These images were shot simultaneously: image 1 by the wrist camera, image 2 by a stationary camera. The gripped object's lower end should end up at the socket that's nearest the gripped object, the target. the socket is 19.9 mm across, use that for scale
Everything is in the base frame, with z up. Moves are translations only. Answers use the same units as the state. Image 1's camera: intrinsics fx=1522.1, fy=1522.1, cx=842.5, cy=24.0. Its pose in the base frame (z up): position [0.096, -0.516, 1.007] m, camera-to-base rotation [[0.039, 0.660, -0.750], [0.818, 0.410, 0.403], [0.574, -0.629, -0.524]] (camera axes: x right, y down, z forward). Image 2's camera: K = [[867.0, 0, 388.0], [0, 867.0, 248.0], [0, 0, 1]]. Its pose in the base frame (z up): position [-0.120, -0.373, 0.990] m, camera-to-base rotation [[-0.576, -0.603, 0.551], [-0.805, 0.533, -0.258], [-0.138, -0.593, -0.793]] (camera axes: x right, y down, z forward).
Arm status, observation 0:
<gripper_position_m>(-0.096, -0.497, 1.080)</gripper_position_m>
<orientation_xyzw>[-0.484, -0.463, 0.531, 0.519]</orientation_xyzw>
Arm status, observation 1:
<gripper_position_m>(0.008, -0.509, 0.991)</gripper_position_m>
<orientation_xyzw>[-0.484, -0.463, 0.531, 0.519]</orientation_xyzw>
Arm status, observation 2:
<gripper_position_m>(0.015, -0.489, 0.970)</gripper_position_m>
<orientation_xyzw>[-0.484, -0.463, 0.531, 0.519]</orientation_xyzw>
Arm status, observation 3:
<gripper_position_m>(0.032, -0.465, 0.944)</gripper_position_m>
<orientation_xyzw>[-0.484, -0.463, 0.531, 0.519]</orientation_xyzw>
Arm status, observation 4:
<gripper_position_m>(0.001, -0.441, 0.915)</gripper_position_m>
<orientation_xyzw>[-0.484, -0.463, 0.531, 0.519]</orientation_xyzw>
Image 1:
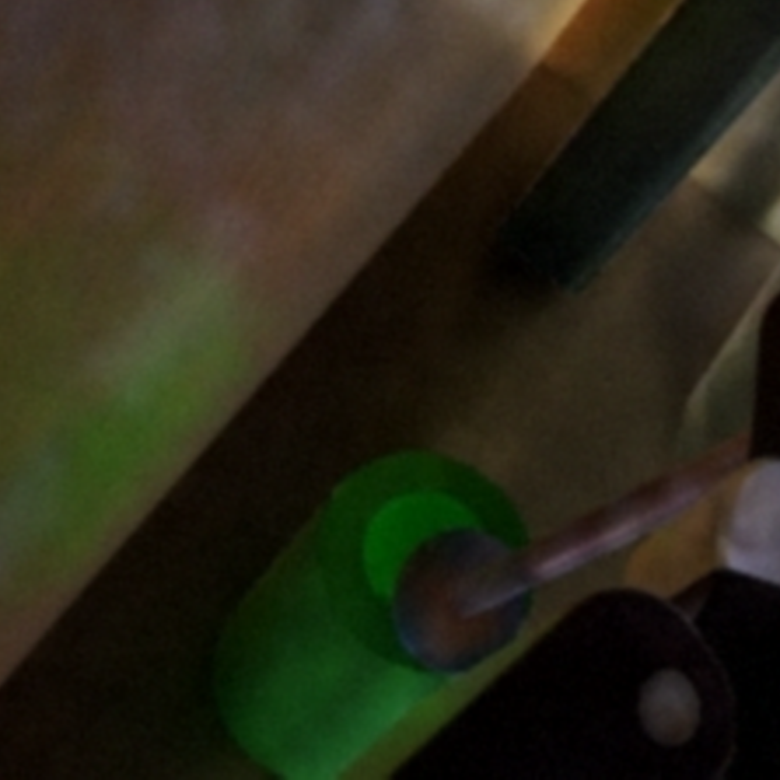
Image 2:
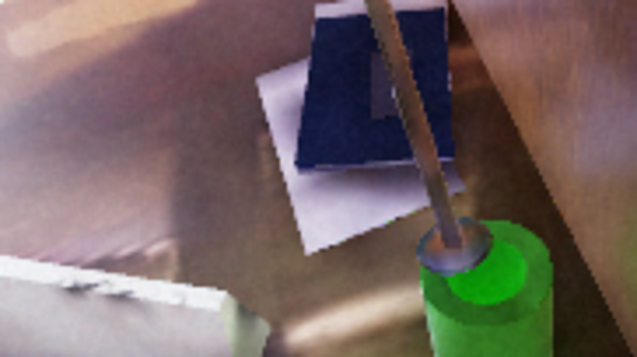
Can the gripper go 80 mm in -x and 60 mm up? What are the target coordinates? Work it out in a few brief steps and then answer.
Now at (0.001, -0.441, 0.915)
Move by (-0.080, 0.000, 0.060)
x: 0.001 - 0.080 = -0.079
y: -0.441 + 0.000 = -0.441
z: 0.915 + 0.060 = 0.975
Answer: (-0.079, -0.441, 0.975)
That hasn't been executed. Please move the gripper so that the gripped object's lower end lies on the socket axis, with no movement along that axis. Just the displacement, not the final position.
(-0.008, -0.003, 0.000)
